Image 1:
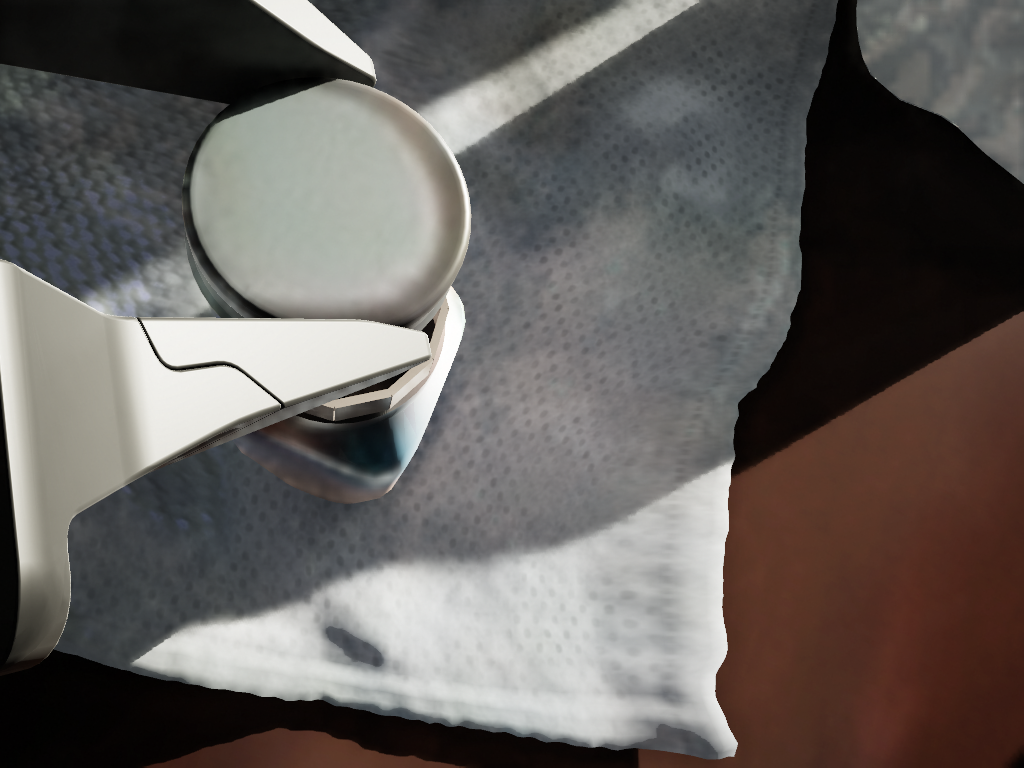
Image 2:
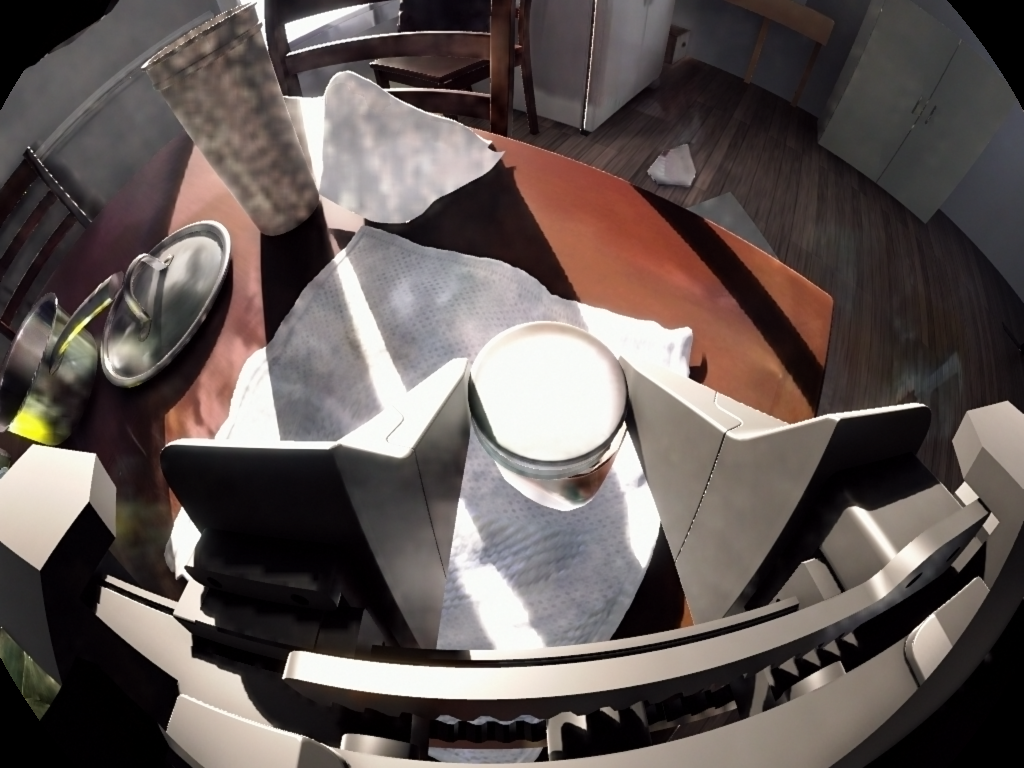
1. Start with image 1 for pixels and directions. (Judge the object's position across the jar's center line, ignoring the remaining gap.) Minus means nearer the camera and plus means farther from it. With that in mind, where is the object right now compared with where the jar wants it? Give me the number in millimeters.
+8 mm
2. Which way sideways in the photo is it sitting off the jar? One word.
left
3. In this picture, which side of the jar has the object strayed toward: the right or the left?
It has strayed toward the left.
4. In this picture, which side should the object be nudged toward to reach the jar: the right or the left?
It should be nudged toward the right.
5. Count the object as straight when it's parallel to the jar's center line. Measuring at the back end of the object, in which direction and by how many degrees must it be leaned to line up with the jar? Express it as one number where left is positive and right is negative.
+5°
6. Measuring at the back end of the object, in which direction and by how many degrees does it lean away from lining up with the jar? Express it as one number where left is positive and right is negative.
-5°
